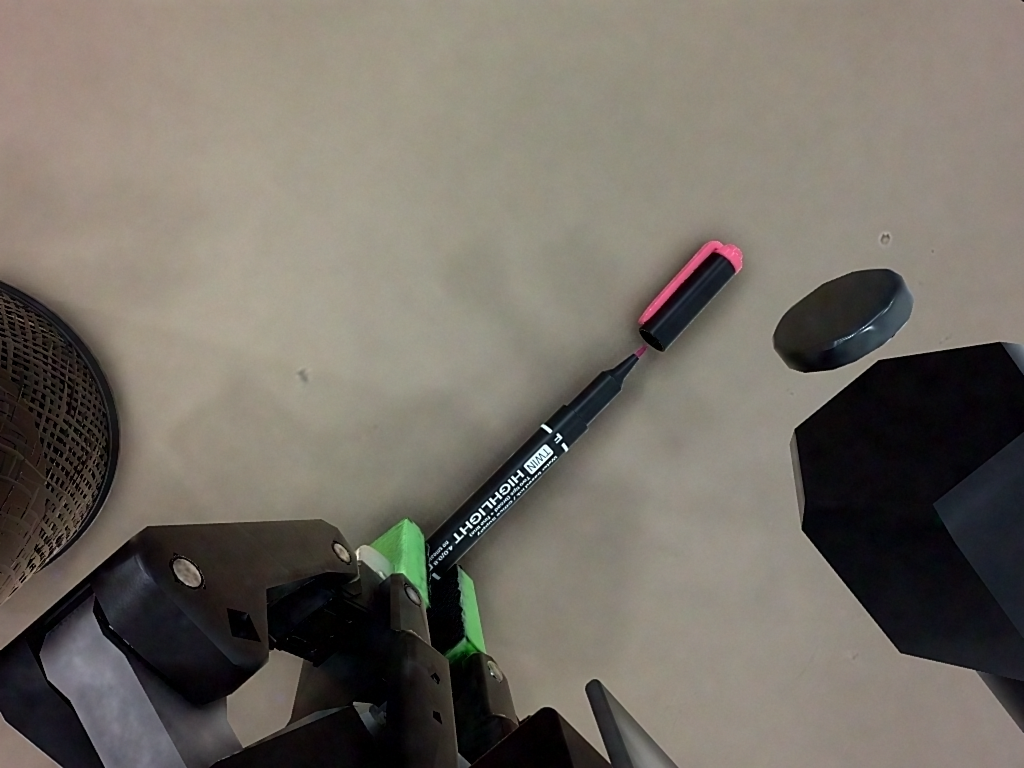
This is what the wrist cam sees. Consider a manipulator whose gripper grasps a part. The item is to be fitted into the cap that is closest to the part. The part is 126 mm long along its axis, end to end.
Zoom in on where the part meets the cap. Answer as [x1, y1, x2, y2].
[580, 300, 690, 410]
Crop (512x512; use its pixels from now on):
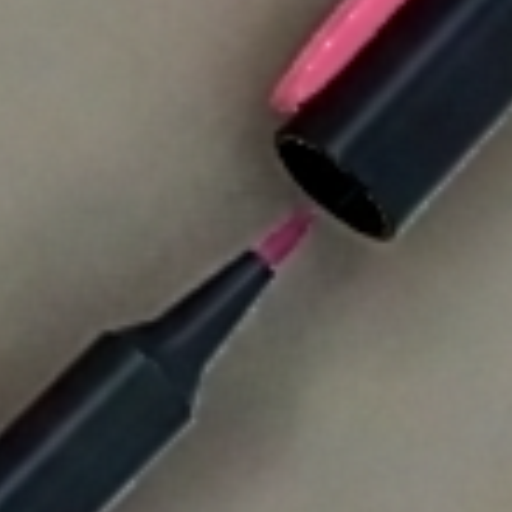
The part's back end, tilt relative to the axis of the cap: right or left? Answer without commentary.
left
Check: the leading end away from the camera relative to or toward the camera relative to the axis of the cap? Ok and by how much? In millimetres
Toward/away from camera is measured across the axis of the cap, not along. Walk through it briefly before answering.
Leading end at [313, 210], cap at [332, 187]
Gap along the axis ≈ 2.6 mm
Pushed straight in, it lands at [339, 182]
Its miss has a component of 8.5 px toward the camera
Scale that way ≈ 4.4 px/mm
Offset = 8.5 / 4.4 = 1.9 mm
=> toward, 1.9 mm
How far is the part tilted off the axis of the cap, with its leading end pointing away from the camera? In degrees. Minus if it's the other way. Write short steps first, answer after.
If it were straight, the part would be seen about 74° from end-on
It's seen about 71° from end-on
Its back end leans 74 - 71 = 3° toward the camera, so its leading end points away from the camera
=> 3
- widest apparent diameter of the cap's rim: 133 px
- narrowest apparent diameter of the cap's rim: 38 px
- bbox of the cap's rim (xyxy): [281, 140, 383, 234]
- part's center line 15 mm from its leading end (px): [153, 369]
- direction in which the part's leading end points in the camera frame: [0.71, -0.69, 0.14]
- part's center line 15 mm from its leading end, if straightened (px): [157, 376]
